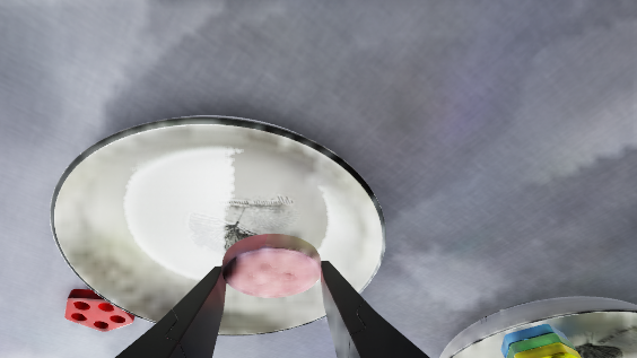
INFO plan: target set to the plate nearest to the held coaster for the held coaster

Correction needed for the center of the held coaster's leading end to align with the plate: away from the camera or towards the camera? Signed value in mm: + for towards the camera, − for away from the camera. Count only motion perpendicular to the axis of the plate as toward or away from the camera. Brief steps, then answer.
Leading end at (271, 261), plate at (224, 260)
Gap along the axis ≈ 21.1 mm
Pushed straight in, it lands at (271, 228)
Its miss has a component of 34.3 px towards the camera
Scale that way ≈ 1.22 px/mm
Offset = 34.3 / 1.22 = 28.1 mm
Answer: -28.1
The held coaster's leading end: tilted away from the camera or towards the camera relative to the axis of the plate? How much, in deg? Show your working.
Leading end at (271, 261)
10 mm back along its center line: (271, 280)
If it were straight, that would be at (271, 279)
The difference has a component of 1.3 px away from the camera
At about 1.32 px/mm, that's 1.3 / 1.32 = 1.0 mm
Its back end leans asin(1.0 / 10) = 6° that way, so its leading end points towards the camera
Answer: Towards, 6°
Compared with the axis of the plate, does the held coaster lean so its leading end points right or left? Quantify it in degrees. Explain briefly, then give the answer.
Leading end at (271, 261)
10 mm back along its center line: (271, 280)
If it were straight, that would be at (271, 279)
The difference has a component of 0.2 px right
At about 2.23 px/mm, that's 0.2 / 2.23 = 0.1 mm
Its back end leans asin(0.1 / 10) = 1° that way, so its leading end points left
Answer: Left, 1°
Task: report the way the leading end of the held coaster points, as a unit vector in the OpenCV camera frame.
[-0.01, -0.75, 0.66]
